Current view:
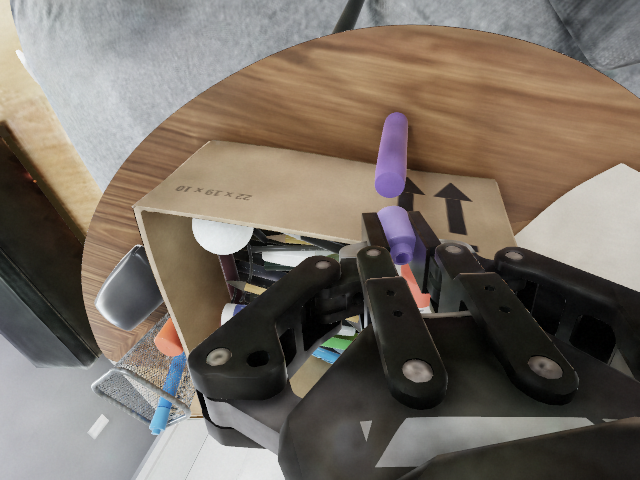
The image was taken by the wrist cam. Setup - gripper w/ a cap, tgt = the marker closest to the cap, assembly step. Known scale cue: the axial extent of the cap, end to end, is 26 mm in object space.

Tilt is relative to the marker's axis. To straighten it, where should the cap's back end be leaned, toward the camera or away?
It should be leaned toward the camera.
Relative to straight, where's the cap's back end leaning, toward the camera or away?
It's leaning away from the camera.
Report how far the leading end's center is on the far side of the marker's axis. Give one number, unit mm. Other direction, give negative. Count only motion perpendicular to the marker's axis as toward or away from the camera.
2.5
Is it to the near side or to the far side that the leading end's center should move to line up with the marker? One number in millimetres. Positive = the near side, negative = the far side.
2.5
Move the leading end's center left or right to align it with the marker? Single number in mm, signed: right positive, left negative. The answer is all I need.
-2.9
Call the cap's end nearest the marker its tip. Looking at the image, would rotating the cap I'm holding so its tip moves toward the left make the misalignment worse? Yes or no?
Yes
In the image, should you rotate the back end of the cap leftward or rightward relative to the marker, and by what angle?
Leftward, 15°
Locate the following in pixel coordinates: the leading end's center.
(390, 218)
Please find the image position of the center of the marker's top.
(389, 185)
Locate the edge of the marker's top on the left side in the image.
(374, 183)
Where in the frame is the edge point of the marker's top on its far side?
(387, 198)
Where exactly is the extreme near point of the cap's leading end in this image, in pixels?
(393, 204)
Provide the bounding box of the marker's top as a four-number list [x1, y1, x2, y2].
[374, 171, 404, 198]
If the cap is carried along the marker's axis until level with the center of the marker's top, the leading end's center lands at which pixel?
(394, 190)
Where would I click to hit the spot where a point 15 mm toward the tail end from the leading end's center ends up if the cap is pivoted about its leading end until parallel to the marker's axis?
(388, 237)
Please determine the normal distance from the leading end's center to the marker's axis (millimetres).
3.9 mm
